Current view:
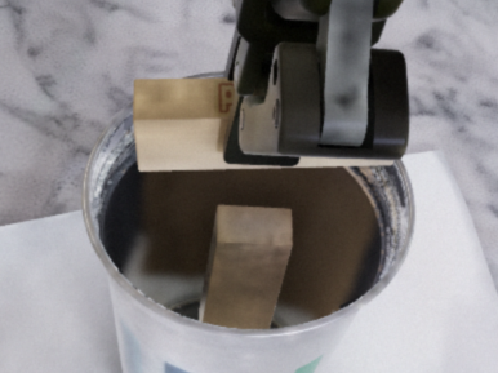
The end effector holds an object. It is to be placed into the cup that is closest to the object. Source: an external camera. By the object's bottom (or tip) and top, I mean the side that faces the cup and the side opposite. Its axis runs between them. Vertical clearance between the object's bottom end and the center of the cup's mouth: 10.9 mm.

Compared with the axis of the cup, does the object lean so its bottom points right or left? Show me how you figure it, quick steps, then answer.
Bottom at (266, 148)
10 mm back along its center line: (267, 128)
If it were straight, that would be at (270, 128)
The difference has a component of 3.4 px left
At about 3.46 px/mm, that's 3.4 / 3.46 = 1.0 mm
Its top leans asin(1.0 / 10) = 6° that way, so its bottom points right
Answer: right
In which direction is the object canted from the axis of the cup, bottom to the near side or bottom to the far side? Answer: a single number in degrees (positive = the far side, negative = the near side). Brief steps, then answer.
Bottom at (266, 148)
10 mm back along its center line: (267, 128)
If it were straight, that would be at (270, 128)
The difference has a component of 1.4 px to the near side
At about 2.71 px/mm, that's 1.4 / 2.71 = 0.5 mm
Its top leans asin(0.5 / 10) = 3° that way, so its bottom points to the far side
Answer: 3
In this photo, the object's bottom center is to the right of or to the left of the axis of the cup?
right
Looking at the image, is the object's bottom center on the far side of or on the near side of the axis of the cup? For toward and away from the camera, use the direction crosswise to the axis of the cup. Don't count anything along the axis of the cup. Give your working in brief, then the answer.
Bottom at (266, 148), cup at (253, 194)
Gap along the axis ≈ 10.9 mm
Pushed straight in, it lands at (261, 169)
Its miss has a component of 25.7 px to the far side
Scale that way ≈ 2.7 px/mm
Offset = 25.7 / 2.7 = 9.5 mm
Answer: far side
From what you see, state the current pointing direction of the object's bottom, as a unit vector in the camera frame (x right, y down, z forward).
[-0.09, 0.58, 0.81]
